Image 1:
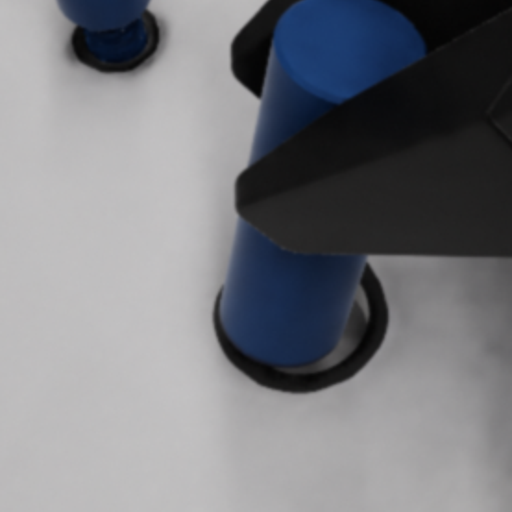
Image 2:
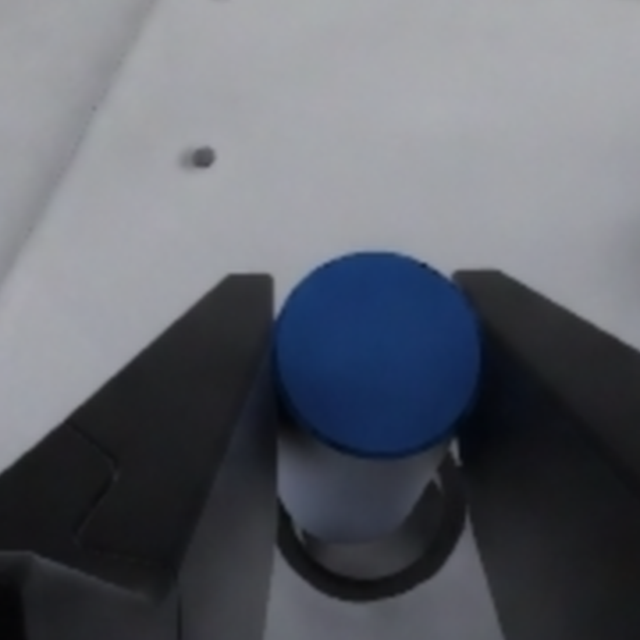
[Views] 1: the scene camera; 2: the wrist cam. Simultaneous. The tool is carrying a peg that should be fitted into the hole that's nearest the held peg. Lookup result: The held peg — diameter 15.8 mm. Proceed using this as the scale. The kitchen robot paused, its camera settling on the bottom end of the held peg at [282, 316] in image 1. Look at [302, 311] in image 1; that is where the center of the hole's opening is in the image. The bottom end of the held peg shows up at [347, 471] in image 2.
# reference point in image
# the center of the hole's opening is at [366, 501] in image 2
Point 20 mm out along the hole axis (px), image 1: [297, 243]
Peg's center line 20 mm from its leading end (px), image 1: [307, 220]
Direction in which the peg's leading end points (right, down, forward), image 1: [-0.25, 0.62, 0.74]
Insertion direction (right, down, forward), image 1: [-0.09, 0.48, 0.87]
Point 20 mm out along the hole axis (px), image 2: [340, 430]
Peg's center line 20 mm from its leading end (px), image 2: [357, 433]
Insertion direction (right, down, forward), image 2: [0.20, 0.55, 0.81]
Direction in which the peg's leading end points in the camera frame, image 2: [0.03, 0.39, 0.92]
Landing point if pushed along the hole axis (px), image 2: [351, 480]
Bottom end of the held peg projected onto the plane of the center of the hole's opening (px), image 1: [283, 324]

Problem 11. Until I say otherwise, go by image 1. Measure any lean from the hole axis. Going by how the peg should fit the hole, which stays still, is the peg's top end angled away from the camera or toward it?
The top end is angled 10 degrees away from the camera.

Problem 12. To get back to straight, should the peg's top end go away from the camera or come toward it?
Toward

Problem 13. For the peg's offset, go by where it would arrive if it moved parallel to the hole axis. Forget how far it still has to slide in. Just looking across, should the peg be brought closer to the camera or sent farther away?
farther away

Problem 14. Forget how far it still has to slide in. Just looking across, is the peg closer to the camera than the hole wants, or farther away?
closer

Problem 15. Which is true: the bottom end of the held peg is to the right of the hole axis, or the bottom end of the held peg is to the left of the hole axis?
Left

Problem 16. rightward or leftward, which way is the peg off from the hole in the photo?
leftward

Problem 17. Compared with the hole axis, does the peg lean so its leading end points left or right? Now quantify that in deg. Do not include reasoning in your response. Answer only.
Left, 11 degrees

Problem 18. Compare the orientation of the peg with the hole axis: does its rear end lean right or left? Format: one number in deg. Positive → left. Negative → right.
-11

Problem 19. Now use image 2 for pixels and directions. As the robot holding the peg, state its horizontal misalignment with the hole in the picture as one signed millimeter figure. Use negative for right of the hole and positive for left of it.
+0.8 mm

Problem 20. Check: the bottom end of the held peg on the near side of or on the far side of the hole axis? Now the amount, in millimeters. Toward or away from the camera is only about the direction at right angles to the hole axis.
Far side, 2.9 mm

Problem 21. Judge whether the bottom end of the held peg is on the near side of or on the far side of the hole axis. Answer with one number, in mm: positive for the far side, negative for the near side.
2.9
